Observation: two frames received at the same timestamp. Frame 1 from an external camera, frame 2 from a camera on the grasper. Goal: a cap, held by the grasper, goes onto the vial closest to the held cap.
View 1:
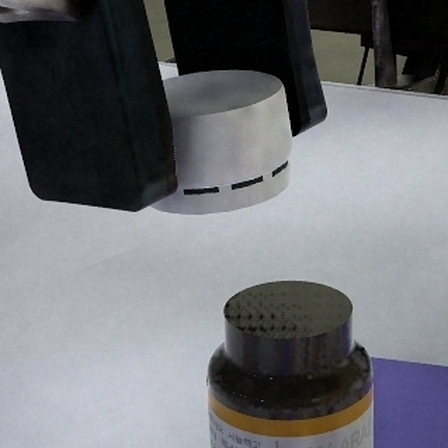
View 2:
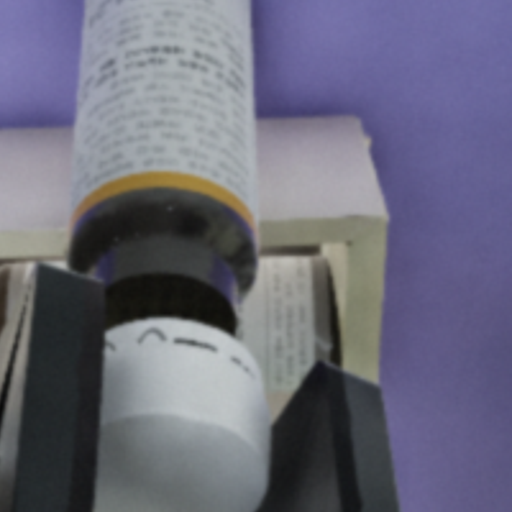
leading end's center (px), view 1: (216, 186)
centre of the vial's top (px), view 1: (288, 307)
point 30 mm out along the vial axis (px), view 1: (281, 101)
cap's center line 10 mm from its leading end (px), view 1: (207, 116)
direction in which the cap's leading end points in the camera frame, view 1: [0.11, 0.90, 0.43]
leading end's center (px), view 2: (165, 386)
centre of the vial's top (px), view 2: (161, 325)
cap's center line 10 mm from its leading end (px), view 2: (164, 458)
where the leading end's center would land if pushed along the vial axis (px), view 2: (167, 269)
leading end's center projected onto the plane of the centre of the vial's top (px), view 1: (223, 300)

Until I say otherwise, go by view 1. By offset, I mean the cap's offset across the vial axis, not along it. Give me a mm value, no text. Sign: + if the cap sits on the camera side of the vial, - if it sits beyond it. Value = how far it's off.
-3.5

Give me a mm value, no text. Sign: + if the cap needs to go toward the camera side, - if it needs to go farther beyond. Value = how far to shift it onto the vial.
3.5

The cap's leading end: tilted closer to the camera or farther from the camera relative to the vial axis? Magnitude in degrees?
closer, 1°

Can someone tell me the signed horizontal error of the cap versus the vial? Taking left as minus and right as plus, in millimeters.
-9.1 mm

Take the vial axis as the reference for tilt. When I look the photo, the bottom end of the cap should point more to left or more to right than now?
left

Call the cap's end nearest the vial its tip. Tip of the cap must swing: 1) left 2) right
1
